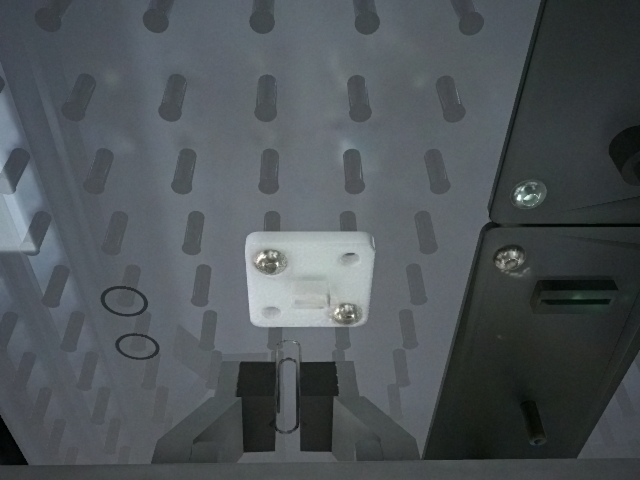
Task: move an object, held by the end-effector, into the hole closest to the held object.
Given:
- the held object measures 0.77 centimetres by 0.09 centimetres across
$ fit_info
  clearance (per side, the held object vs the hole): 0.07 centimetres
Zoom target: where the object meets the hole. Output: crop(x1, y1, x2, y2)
crop(200, 280, 380, 460)
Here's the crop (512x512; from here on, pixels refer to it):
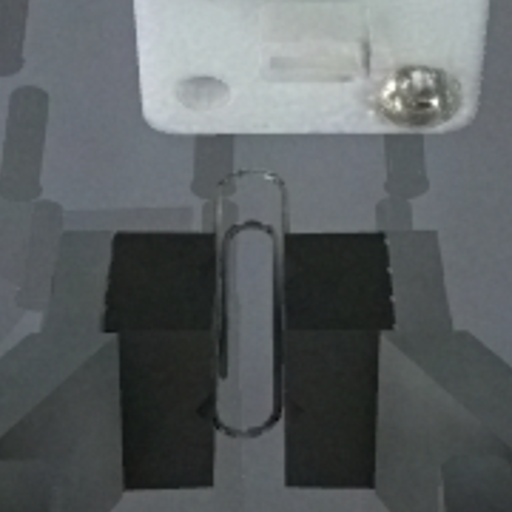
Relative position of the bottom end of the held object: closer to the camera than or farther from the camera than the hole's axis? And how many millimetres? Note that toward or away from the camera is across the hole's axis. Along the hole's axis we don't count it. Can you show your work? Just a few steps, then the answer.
Leading end at (251, 169), hole at (314, 63)
Gap along the axis ≈ 16.3 mm
Pushed straight in, it lands at (252, 51)
Its miss has a component of 13.1 px closer to the camera
Scale that way ≈ 5.97 px/mm
Offset = 13.1 / 5.97 = 2.2 mm
So: 2.2 mm closer
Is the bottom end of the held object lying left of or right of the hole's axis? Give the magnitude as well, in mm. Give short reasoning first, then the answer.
Leading end at (251, 169), hole at (314, 63)
Gap along the axis ≈ 16.3 mm
Pushed straight in, it lands at (252, 51)
Its miss has a component of 62.0 px left
Scale that way ≈ 9.04 px/mm
Offset = 62.0 / 9.04 = 6.9 mm
So: 6.9 mm left
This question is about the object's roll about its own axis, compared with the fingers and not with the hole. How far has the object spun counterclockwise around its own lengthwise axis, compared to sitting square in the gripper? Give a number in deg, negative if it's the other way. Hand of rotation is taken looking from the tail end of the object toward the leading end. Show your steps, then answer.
Across its leading end, its midline runs from (223, 169) to (279, 168)
Square in the fingers, that would run from (223, 169) to (279, 169)
So it's rolled about 1° counterclockwise
So: 1
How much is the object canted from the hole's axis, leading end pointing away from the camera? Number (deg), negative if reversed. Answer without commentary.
9
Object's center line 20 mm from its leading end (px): (250, 314)
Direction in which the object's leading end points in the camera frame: [-0.04, -0.56, 0.82]
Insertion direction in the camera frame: [-0.03, -0.69, 0.72]
